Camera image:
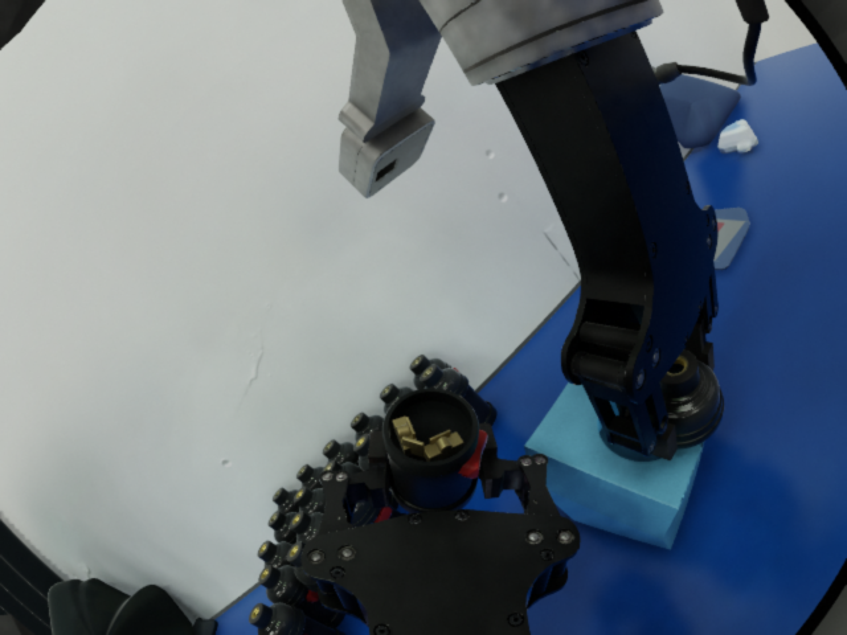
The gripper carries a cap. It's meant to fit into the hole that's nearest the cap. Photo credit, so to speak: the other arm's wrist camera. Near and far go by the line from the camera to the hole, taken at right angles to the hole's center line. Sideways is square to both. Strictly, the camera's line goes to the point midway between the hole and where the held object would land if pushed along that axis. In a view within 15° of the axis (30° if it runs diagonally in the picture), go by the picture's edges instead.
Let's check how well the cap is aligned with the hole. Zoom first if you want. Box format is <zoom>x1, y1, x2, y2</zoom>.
<zoom>530, 270, 790, 530</zoom>
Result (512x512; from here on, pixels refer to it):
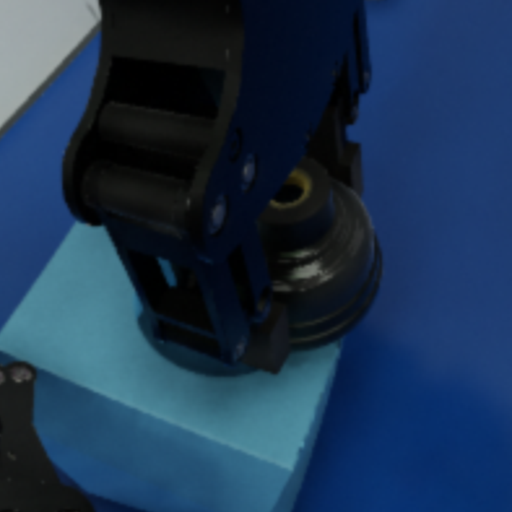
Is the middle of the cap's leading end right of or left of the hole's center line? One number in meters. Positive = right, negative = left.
0.017
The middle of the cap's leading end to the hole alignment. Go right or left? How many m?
Left, 0.017 m
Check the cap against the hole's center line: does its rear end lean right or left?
Left
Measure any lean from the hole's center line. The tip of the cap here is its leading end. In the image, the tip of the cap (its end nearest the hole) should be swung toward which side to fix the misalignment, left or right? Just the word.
left
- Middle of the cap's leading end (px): (298, 277)
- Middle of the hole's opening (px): (221, 299)
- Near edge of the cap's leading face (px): (284, 354)
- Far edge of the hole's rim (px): (239, 233)
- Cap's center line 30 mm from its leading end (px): (287, 191)
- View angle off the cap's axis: 37°
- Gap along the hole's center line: 0.005 m
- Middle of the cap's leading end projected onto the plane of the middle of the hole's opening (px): (294, 291)
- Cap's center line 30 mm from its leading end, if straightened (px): (321, 184)
